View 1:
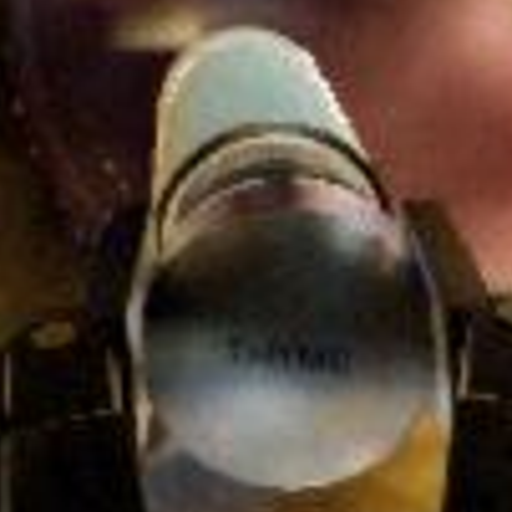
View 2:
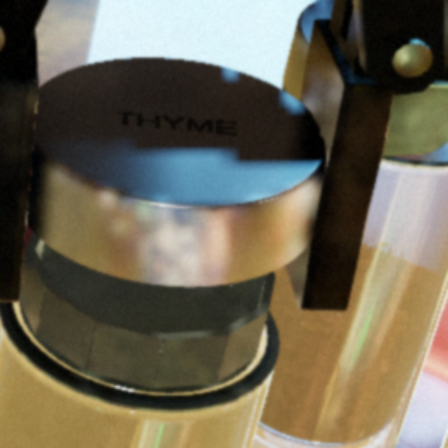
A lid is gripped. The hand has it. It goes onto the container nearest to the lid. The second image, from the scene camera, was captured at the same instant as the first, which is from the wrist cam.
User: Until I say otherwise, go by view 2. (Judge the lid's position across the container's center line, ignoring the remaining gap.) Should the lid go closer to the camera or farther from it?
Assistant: Farther

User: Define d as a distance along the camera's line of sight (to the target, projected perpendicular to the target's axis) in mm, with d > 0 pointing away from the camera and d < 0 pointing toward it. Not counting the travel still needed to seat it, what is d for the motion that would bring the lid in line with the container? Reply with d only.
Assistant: 1.6

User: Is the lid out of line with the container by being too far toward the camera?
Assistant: Yes

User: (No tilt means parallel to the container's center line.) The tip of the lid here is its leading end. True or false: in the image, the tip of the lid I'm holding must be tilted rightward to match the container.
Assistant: False

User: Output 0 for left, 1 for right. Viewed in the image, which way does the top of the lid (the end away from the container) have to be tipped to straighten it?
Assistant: 1

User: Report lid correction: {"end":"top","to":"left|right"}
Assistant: {"end":"top","to":"right"}
